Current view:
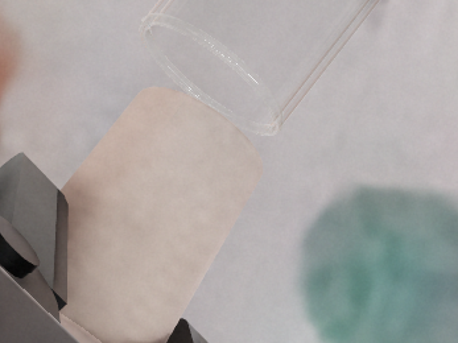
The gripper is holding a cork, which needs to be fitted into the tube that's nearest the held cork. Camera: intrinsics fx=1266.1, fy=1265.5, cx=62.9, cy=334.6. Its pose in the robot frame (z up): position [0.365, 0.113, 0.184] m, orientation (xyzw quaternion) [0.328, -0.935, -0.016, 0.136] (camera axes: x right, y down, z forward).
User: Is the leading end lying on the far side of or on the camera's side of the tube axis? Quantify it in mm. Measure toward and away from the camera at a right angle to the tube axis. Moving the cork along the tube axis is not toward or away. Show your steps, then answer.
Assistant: Leading end at (202, 131), tube at (207, 80)
Gap along the axis ≈ 6.1 mm
Pushed straight in, it lands at (236, 88)
Its miss has a component of 11.6 px towards the camera
Scale that way ≈ 2.67 px/mm
Offset = 11.6 / 2.67 = 4.3 mm
Answer: camera's side, 4.3 mm
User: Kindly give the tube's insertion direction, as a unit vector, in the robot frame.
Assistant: [0.00, -1.00, 0.00]
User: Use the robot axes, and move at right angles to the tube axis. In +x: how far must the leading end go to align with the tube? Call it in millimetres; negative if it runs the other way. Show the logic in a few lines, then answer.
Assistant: Move right ≈ -3.0 mm, along [-0.97, 0.00, 0.24]
Move away from the camera ≈ 4.3 mm, along [-0.24, 0.00, -0.97]
x: -3.0 × -0.97 + 4.3 × -0.24 = 1.9 mm
Answer: 1.9
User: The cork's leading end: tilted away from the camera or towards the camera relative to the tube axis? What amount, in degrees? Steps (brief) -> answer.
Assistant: Leading end at (202, 131)
20 mm back along its center line: (99, 281)
If it were straight, that would be at (87, 277)
The difference has a component of 2.2 px towards the camera
At about 1.04 px/mm, that's 2.2 / 1.04 = 2.1 mm
Its back end leans asin(2.1 / 20) = 6° that way, so its leading end points away from the camera
Answer: away, 6°
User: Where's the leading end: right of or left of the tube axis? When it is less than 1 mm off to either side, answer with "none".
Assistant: right
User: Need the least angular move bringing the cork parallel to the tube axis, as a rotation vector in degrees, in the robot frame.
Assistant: [-7, 0, -2]
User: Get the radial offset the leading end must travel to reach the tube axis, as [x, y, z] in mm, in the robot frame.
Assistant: [1.9, 0.0, -4.9]
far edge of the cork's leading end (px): (186, 151)
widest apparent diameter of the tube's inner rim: 156 px
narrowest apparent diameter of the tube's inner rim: 45 px
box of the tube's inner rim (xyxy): [146, 27, 270, 129]
